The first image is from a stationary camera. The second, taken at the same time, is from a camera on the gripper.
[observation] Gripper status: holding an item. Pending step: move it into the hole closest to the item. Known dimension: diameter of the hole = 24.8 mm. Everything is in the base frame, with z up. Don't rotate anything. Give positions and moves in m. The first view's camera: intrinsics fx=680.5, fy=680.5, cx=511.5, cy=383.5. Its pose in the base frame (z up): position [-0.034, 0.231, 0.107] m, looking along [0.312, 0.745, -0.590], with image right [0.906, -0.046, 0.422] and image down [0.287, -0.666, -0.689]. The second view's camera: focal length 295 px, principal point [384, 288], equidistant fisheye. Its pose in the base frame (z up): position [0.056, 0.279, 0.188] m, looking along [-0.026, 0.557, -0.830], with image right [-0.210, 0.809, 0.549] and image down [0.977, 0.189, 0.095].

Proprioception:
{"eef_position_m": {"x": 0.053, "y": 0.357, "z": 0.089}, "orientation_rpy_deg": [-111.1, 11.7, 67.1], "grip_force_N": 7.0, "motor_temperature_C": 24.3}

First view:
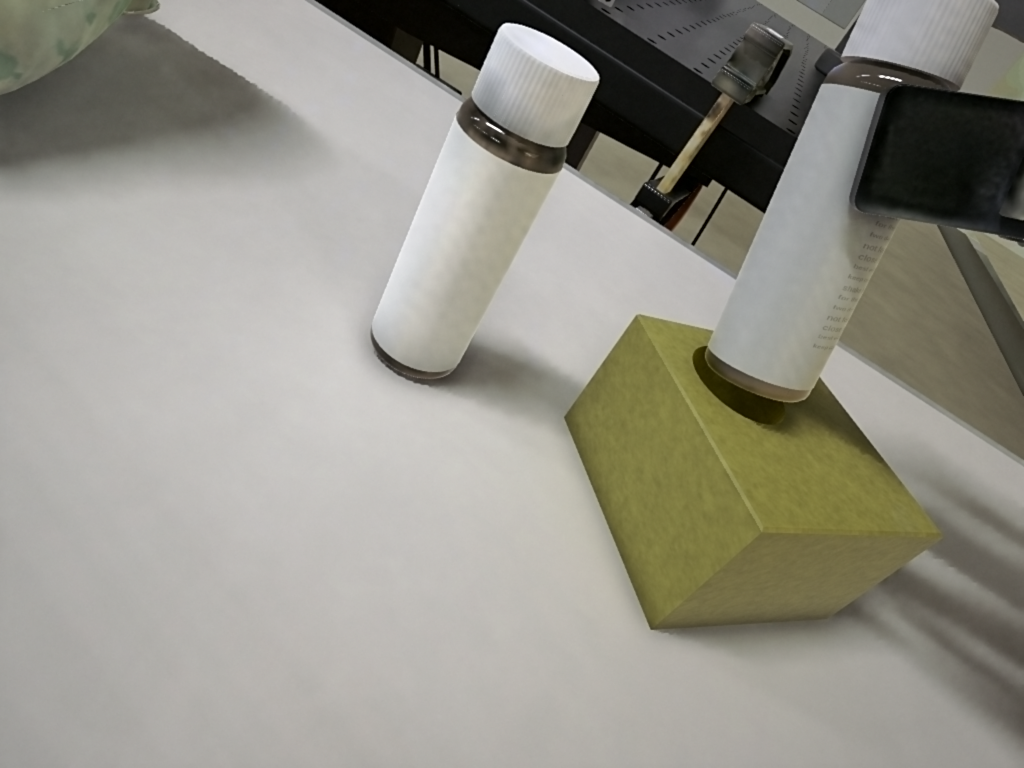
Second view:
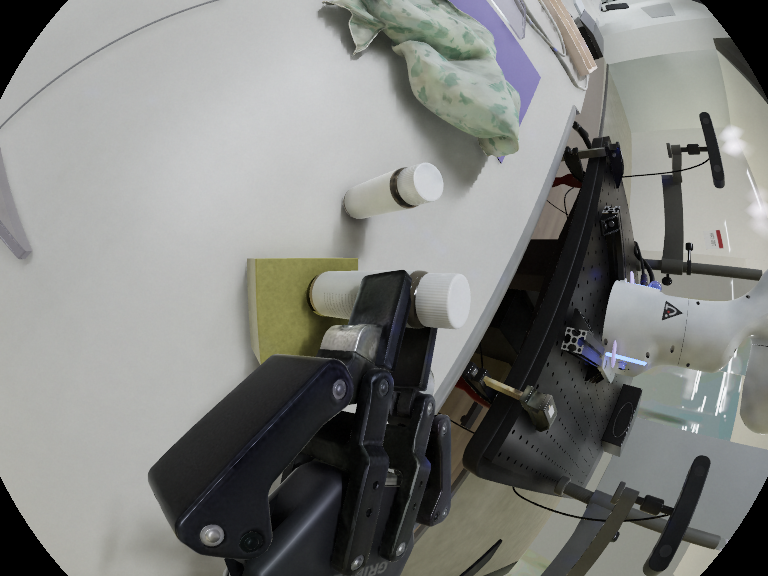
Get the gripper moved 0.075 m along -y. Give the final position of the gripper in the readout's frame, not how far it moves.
{"x": 0.053, "y": 0.282, "z": 0.089}
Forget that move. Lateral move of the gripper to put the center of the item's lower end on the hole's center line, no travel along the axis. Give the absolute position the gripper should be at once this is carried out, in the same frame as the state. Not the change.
{"x": 0.053, "y": 0.360, "z": 0.089}
